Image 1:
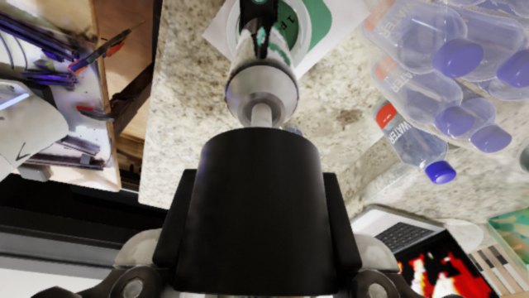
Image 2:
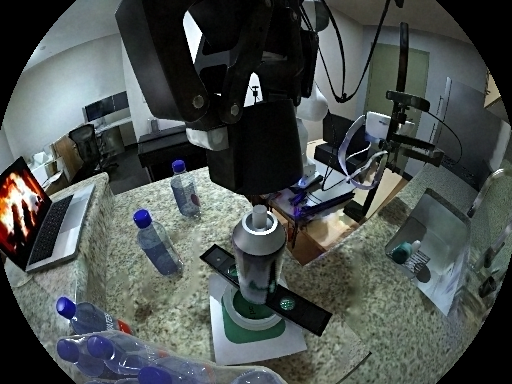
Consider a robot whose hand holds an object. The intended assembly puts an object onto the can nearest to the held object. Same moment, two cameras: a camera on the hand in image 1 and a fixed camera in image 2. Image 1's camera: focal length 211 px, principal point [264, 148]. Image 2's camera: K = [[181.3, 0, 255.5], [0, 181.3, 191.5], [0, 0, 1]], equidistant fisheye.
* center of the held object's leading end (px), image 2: [265, 176]
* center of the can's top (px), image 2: [259, 208]
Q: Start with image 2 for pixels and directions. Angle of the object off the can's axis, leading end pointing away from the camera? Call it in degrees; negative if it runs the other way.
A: -10
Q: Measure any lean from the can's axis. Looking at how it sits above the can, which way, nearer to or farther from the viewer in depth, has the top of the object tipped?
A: Away from the viewer
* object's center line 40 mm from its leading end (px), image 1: [257, 265]
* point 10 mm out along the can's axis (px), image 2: [259, 199]
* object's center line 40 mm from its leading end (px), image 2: [253, 117]
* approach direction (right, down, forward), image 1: [0.00, -0.67, 0.74]
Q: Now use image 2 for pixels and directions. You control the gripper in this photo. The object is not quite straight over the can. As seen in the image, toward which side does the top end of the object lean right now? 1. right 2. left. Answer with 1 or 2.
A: 2
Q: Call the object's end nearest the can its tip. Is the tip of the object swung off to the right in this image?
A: Yes.
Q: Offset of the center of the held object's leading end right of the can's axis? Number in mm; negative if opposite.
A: 3.8
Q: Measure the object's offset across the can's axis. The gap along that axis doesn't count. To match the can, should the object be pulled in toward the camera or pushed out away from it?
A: Pushed out
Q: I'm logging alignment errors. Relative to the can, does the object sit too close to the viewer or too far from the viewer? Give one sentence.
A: It sits too close to the viewer.
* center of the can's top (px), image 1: [261, 127]
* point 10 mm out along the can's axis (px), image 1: [261, 139]
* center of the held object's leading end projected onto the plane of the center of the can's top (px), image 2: [264, 211]
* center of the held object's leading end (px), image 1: [260, 162]
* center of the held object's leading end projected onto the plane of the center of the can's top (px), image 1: [261, 121]
